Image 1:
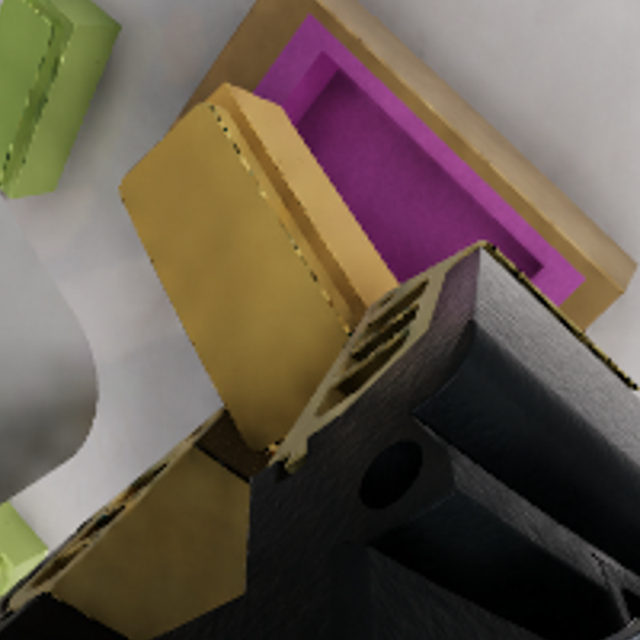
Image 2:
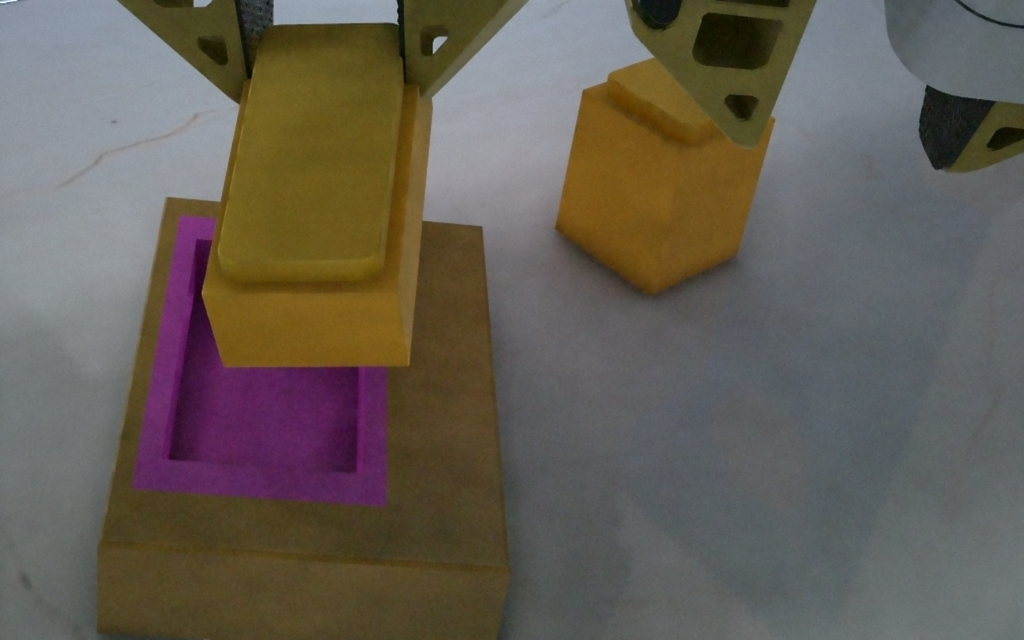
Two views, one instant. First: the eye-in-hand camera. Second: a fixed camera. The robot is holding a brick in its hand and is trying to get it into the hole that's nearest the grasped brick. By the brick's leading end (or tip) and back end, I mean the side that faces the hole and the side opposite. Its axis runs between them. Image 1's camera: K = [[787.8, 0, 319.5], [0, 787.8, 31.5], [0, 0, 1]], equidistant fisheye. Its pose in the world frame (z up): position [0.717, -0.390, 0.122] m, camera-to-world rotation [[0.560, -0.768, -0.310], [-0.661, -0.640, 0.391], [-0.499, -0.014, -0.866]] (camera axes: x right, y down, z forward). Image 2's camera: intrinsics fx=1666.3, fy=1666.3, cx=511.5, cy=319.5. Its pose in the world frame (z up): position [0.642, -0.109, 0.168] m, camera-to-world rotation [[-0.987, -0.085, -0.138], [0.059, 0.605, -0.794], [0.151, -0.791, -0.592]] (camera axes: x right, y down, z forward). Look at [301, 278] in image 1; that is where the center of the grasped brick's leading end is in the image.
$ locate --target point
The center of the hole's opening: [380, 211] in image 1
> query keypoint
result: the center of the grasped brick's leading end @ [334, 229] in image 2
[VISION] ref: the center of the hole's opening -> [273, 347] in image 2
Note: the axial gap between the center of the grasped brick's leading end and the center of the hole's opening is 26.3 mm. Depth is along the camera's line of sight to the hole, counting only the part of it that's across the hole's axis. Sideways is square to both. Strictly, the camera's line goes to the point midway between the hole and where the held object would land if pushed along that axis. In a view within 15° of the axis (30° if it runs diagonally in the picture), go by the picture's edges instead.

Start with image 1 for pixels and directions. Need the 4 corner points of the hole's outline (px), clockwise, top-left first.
[322, 49], [544, 266], [436, 370], [240, 160]
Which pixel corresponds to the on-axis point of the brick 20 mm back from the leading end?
[239, 271]
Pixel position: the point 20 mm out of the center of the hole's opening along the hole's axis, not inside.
[335, 230]
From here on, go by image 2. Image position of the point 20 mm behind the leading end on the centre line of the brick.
[319, 150]
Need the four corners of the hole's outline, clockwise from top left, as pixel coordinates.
[196, 238], [366, 254], [363, 473], [160, 459]
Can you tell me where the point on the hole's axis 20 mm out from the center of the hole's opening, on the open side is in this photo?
[280, 261]
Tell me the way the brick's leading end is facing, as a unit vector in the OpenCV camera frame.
[0.05, 0.64, 0.77]
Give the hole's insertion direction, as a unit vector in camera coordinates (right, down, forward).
[-0.15, 0.79, 0.59]
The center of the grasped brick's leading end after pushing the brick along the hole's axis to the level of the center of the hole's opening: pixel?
[322, 342]
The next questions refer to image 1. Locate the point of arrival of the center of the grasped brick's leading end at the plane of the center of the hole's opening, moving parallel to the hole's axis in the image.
[363, 248]
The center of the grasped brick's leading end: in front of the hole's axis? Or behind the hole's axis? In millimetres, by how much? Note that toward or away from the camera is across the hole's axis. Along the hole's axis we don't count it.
behind, 8 mm
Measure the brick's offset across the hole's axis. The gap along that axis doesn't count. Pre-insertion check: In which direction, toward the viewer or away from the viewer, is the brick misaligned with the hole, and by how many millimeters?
Away from the viewer, 8 mm
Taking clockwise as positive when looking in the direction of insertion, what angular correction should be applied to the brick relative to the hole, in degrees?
-4.7°
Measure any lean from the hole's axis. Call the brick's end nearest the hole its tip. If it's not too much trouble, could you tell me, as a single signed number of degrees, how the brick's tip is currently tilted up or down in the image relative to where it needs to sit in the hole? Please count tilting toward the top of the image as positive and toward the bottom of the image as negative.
-16.3°
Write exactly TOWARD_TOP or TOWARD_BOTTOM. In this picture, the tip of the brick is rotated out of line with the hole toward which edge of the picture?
TOWARD_BOTTOM
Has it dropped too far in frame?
Yes
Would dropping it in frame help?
No
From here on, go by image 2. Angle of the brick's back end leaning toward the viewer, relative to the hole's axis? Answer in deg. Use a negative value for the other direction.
13.1
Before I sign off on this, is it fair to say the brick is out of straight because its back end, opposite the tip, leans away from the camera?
No
